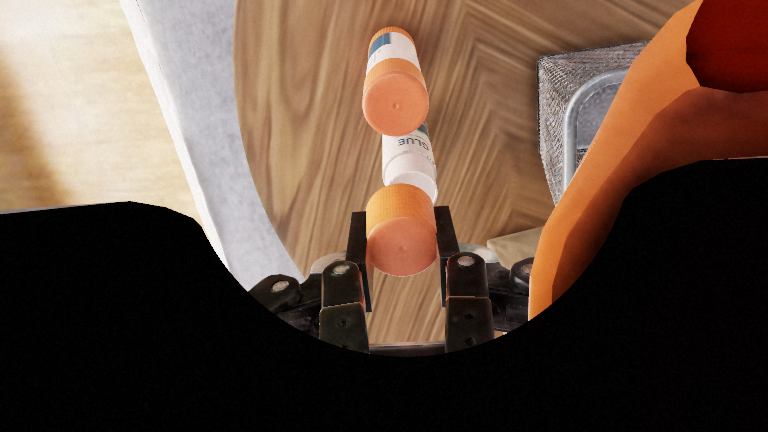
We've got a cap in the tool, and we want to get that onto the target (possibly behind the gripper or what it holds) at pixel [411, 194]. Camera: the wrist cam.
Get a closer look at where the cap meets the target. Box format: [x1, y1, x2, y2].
[320, 110, 510, 300]
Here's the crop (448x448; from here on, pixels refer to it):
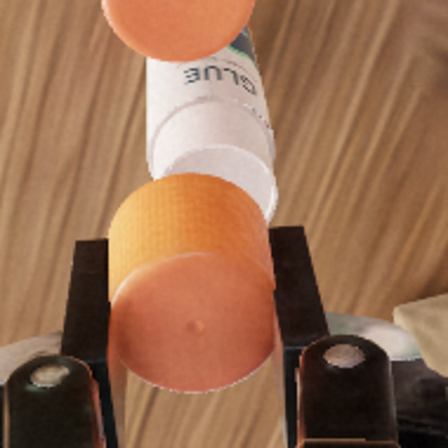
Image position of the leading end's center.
[188, 243]
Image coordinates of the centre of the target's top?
[215, 199]
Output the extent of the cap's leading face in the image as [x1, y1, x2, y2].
[107, 172, 269, 310]
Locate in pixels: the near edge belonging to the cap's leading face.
[181, 172]
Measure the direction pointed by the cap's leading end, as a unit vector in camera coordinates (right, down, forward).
[-0.01, -0.52, 0.85]
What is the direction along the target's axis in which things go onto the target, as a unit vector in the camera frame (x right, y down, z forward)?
[0.00, -0.52, 0.86]
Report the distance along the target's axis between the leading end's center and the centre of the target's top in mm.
28.3 mm
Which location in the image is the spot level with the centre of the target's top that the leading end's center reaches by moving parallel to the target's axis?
[184, 168]
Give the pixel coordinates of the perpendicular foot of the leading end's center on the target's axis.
[224, 276]
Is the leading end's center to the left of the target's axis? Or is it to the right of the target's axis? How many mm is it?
5.6 mm left
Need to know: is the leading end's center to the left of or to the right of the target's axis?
Left
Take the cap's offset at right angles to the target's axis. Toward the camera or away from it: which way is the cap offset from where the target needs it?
Toward
